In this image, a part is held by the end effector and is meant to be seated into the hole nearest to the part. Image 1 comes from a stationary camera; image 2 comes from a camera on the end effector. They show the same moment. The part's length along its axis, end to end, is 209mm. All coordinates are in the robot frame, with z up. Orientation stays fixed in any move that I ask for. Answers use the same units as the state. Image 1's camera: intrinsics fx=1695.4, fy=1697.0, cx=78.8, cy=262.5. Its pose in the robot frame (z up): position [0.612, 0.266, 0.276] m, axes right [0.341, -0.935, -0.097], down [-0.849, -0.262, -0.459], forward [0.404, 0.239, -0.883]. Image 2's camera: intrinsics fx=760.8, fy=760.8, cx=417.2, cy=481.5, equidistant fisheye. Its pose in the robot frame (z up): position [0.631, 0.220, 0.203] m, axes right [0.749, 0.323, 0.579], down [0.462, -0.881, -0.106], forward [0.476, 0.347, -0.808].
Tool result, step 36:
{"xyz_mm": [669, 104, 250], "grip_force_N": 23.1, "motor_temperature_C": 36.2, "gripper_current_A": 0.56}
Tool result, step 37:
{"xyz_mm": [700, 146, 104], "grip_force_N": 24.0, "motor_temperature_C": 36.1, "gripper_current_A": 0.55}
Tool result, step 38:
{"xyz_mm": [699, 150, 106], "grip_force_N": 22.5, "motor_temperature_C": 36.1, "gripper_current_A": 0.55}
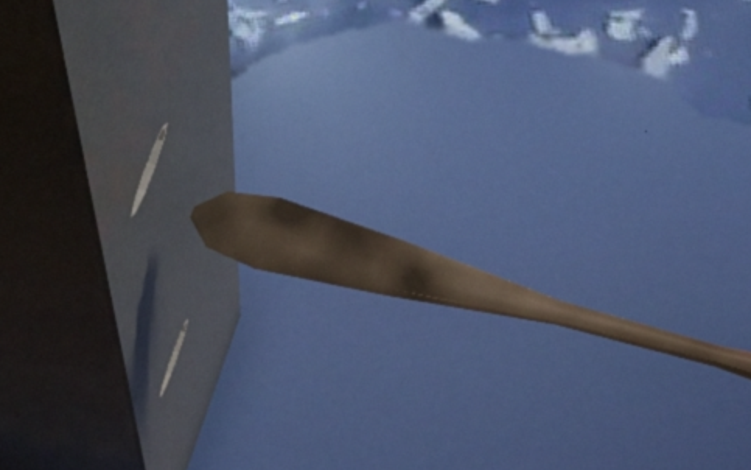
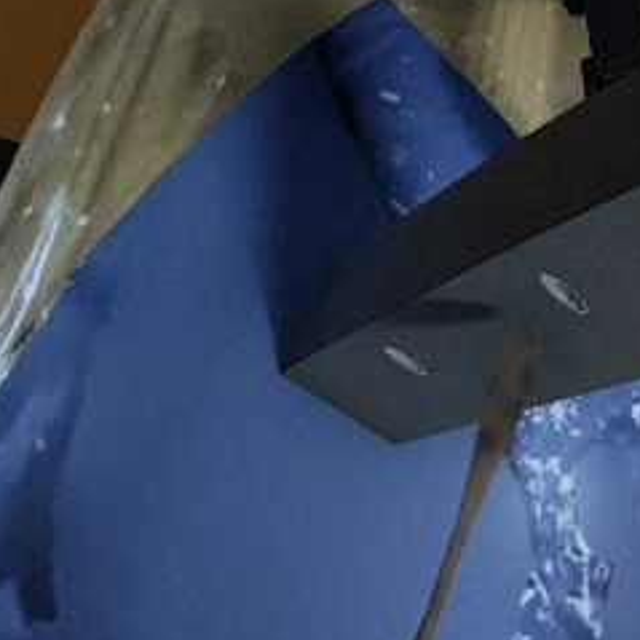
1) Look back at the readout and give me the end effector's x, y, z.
[699, 150, 106]
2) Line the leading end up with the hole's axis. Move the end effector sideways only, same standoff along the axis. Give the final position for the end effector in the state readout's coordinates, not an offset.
[699, 150, 114]
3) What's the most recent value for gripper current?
0.55 A
